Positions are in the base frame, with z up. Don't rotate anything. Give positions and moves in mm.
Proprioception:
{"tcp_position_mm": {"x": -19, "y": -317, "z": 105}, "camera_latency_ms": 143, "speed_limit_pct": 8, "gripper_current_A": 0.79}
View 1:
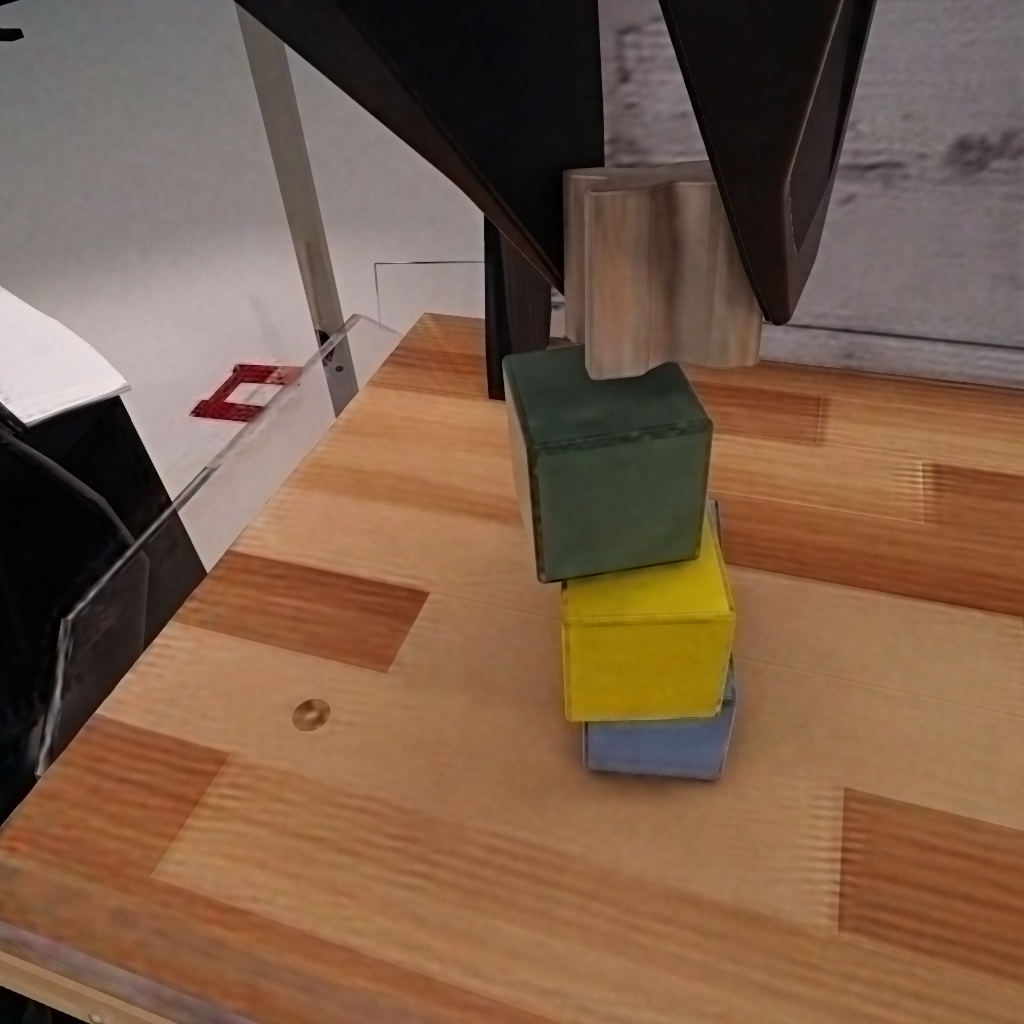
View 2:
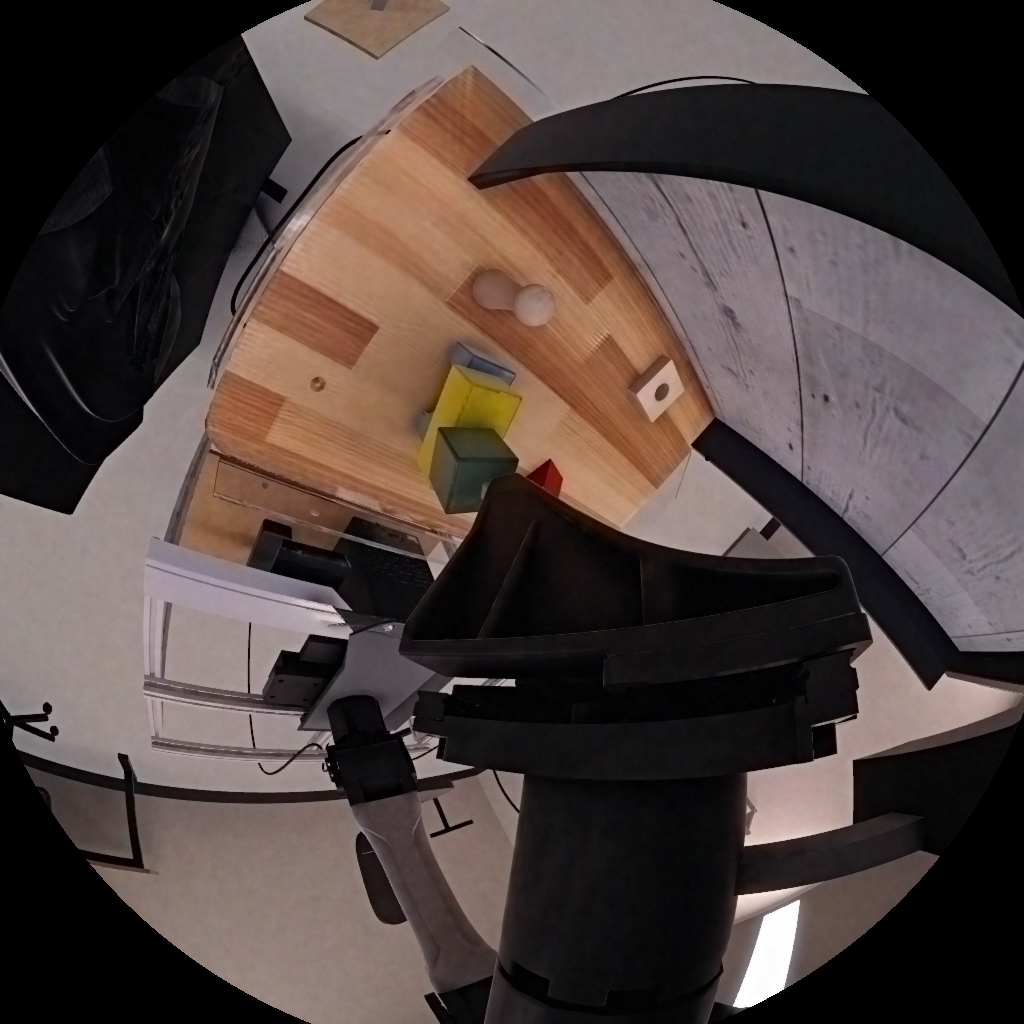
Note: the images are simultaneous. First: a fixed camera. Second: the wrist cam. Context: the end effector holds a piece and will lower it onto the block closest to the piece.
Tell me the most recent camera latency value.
143 ms

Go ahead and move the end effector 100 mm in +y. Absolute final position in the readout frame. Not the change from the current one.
{"x": -19, "y": -217, "z": 105}
